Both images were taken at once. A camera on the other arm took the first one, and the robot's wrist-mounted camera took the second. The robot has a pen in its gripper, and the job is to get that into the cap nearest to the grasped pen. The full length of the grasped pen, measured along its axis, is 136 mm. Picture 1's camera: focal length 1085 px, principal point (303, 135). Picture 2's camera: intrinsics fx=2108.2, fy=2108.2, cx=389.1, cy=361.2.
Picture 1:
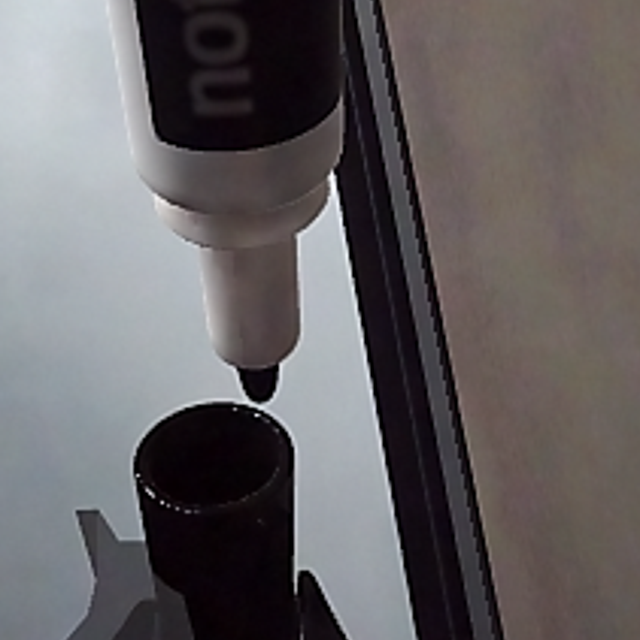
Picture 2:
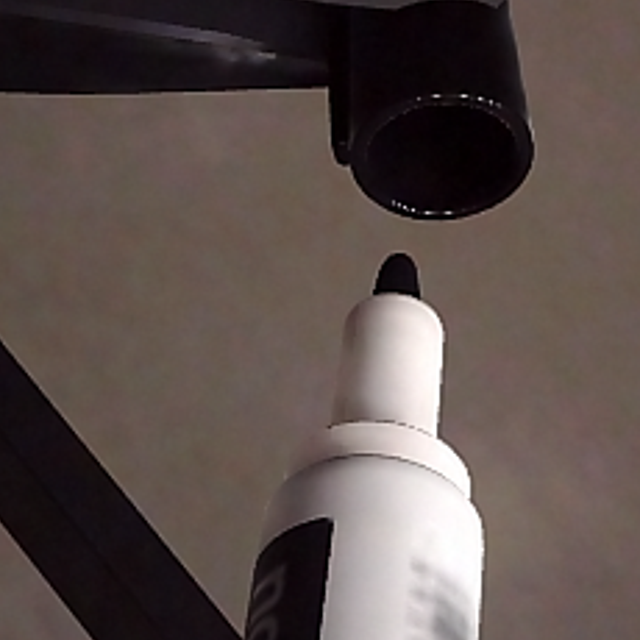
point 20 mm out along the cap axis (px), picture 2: (460, 365)
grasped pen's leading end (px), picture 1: (260, 398)
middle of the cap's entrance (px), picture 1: (213, 453)
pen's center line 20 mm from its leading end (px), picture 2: (380, 453)
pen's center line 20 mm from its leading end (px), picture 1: (244, 220)

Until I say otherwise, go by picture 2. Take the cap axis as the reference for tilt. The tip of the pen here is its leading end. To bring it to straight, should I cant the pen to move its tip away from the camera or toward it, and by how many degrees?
Tip toward the camera, 7°

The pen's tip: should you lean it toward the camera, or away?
toward
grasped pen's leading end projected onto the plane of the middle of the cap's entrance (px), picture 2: (395, 188)

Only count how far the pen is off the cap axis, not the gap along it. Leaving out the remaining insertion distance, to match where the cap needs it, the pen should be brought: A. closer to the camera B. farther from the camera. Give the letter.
A

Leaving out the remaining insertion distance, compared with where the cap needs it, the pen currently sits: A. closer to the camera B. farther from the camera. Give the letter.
B

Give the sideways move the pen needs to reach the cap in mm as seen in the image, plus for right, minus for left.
+3.8 mm

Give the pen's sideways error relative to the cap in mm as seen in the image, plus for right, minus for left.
-3.8 mm
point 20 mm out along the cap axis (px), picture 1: (200, 265)
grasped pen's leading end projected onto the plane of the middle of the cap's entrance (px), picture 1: (263, 462)
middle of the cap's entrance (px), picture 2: (442, 160)

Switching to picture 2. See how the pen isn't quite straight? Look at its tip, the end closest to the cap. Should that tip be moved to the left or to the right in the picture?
Left

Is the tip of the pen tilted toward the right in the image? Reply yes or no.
yes
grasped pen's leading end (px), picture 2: (400, 257)
